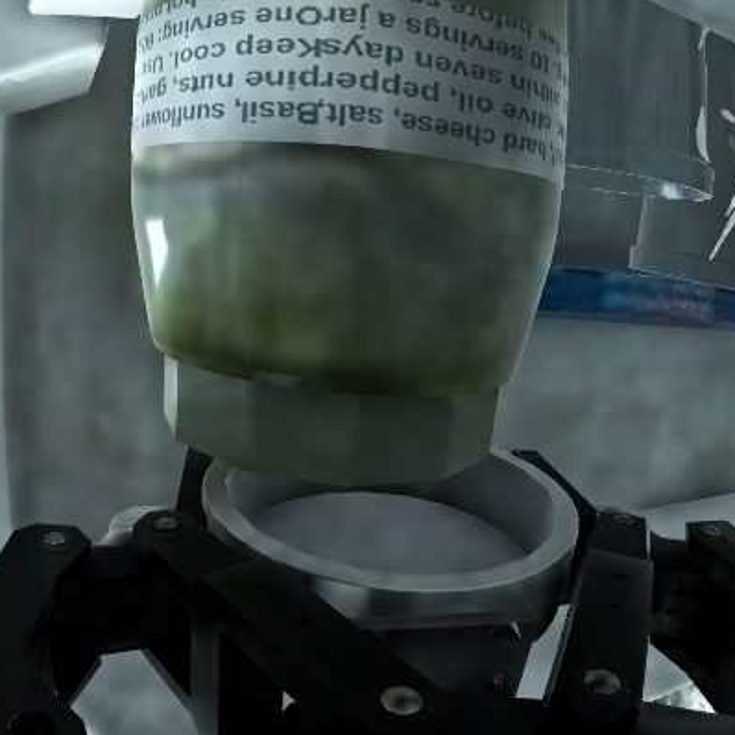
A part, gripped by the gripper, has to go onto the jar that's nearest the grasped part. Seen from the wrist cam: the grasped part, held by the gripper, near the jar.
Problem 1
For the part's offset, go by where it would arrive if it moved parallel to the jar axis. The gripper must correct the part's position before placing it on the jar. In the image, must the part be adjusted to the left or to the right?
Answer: To the left
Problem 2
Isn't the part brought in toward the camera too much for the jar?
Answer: Yes
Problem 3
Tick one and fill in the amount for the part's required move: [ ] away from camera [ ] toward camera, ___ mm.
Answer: Away from camera, 11.0 mm
